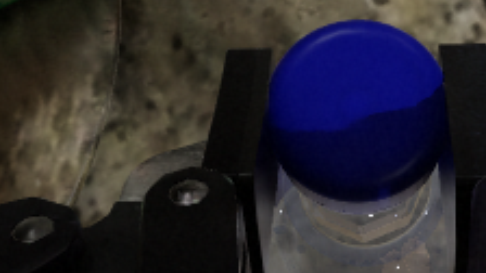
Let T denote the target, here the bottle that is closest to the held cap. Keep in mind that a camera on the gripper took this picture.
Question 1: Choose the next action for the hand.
Move the held cap 6 mm toward the bottom of the picture. Then slide it straight on.
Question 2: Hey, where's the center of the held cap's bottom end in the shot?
[358, 131]
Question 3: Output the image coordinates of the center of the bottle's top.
[361, 166]
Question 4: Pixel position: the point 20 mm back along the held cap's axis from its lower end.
[356, 105]
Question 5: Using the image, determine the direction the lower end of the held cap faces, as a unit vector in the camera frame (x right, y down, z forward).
[0.06, 0.18, 0.98]
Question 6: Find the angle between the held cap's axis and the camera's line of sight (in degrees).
12°
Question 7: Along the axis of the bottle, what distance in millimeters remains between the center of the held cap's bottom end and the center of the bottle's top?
Can't tell exactly from nearly end-on: about 0 to 11 mm. A side view would settle it.
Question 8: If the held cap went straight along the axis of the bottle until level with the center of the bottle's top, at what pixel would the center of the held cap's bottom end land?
[359, 135]
